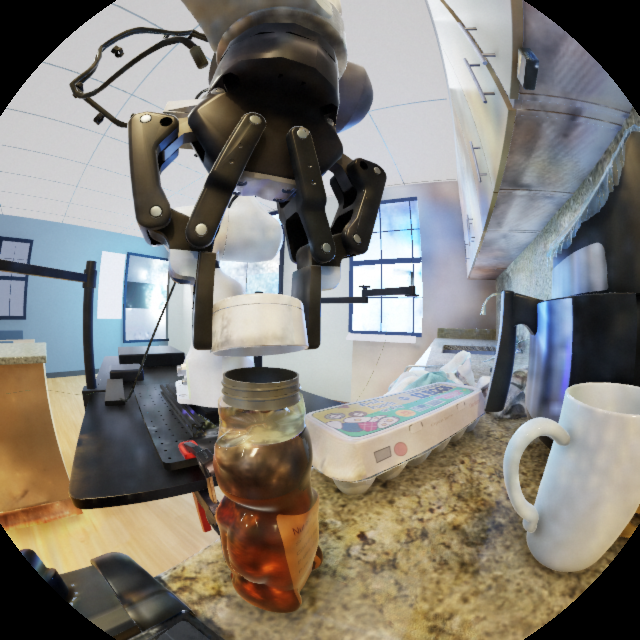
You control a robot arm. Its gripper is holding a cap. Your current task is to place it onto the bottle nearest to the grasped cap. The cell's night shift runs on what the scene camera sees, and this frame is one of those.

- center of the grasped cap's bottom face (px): x=259, y=351
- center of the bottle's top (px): x=260, y=374
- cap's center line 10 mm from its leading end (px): x=257, y=328
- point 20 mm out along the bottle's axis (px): x=260, y=327
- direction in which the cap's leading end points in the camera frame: [0.10, 0.97, -0.20]
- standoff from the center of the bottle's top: 10.1 mm
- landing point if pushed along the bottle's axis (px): x=259, y=375
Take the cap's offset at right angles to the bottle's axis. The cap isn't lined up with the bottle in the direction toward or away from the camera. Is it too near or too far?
Too near
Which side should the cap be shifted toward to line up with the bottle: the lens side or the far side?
the far side
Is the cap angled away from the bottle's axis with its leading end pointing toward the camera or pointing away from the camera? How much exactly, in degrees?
toward, 13 degrees
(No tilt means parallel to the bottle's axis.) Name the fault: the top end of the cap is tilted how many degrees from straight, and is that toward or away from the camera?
13 degrees away from the camera
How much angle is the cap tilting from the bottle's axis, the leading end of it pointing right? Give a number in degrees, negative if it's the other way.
4
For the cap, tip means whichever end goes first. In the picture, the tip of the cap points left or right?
right
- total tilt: 14 degrees
